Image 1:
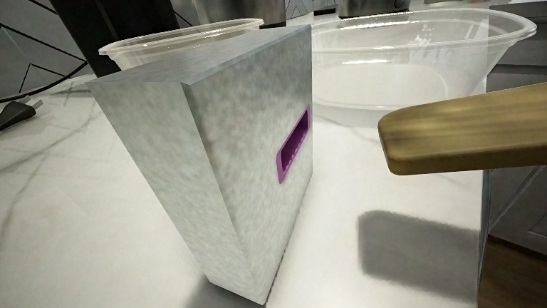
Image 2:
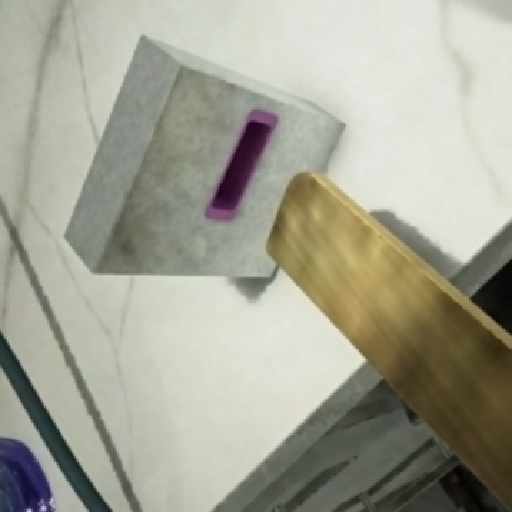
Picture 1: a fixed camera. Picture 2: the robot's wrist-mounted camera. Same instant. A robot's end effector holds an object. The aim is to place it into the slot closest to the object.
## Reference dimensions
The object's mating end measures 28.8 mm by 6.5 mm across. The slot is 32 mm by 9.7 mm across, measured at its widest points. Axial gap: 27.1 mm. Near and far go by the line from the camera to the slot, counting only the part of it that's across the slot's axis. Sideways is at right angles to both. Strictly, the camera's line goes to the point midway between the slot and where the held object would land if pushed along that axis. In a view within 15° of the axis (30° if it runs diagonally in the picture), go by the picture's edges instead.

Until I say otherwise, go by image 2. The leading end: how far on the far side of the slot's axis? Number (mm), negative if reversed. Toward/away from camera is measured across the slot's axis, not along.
-2.4
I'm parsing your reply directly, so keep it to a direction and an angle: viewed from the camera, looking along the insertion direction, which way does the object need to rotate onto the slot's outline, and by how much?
clockwise 2°
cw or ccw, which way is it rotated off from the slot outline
ccw
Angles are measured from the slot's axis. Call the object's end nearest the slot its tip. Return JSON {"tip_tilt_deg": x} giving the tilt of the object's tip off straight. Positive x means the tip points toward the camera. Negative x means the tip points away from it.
{"tip_tilt_deg": -15}
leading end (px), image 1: [378, 139]
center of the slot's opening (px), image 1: [296, 138]
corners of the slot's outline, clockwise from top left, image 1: [307, 108], [307, 129], [283, 176], [280, 152]
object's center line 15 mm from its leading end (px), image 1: [437, 132]
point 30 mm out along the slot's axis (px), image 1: [387, 148]
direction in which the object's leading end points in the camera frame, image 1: [-0.87, 0.10, 0.48]
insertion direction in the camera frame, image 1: [-0.92, -0.13, 0.37]
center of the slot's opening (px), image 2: [241, 167]
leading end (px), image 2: [287, 205]
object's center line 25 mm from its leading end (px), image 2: [325, 244]
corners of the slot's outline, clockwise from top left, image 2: [249, 119], [272, 126], [233, 211], [209, 208]
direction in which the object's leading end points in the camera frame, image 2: [-0.55, -0.47, 0.69]
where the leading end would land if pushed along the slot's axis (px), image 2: [236, 163]
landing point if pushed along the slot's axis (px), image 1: [297, 132]
